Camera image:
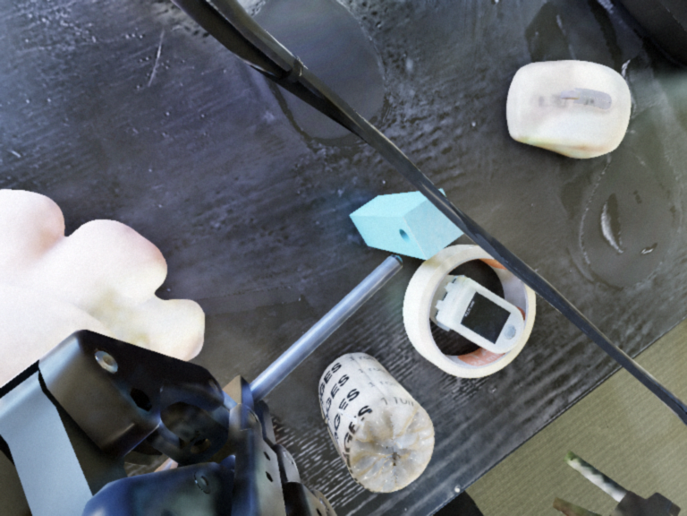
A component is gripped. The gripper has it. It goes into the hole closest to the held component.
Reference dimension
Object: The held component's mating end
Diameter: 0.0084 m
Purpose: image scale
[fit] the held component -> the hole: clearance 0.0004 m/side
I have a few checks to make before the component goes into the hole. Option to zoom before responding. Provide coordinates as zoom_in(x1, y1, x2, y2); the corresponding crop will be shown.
zoom_in(350, 210, 450, 310)
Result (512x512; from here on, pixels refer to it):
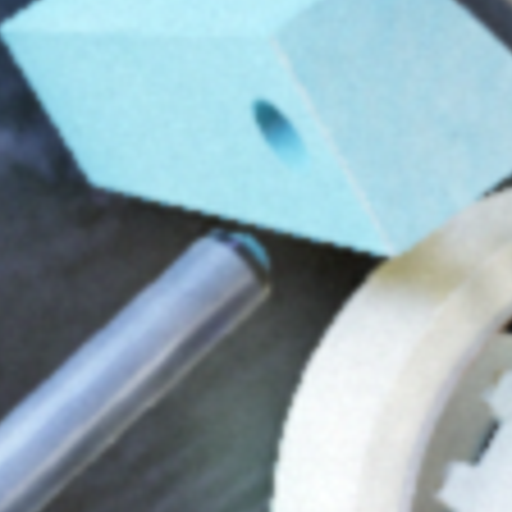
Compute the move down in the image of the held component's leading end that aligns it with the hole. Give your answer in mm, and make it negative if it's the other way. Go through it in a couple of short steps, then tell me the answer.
Leading end at (255, 247), hole at (281, 137)
Gap along the axis ≈ 8.0 mm
Pushed straight in, it lands at (319, 201)
Its miss has a component of 73.9 px down in the image
Scale that way ≈ 10.16 px/mm
Offset = 73.9 / 10.16 = 7.3 mm
Answer: -7.3
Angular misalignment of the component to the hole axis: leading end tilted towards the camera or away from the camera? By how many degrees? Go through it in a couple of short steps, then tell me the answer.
If it were straight, the component would be seen about 73° from end-on
It's seen about 67° from end-on
Its rear end leans 73 - 67 = 6° towards the camera, so its leading end points away from the camera
Answer: away, 6 degrees
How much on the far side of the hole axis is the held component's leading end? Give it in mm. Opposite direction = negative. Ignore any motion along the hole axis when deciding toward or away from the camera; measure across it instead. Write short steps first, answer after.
Leading end at (255, 247), hole at (281, 137)
Gap along the axis ≈ 8.0 mm
Pushed straight in, it lands at (319, 201)
Its miss has a component of 7.3 px away from the camera
Scale that way ≈ 3.34 px/mm
Offset = 7.3 / 3.34 = 2.2 mm
Answer: +2.2
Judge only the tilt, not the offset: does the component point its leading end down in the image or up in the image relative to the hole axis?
up
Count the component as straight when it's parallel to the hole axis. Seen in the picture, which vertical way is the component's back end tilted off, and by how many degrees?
Down, 7°
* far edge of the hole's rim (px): (270, 146)
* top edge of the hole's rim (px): (254, 99)
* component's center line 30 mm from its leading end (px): (39, 448)
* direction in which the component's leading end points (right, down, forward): [0.72, -0.63, 0.29]
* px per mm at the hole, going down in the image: 10.2
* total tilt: 9 degrees
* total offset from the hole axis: 7.6 mm
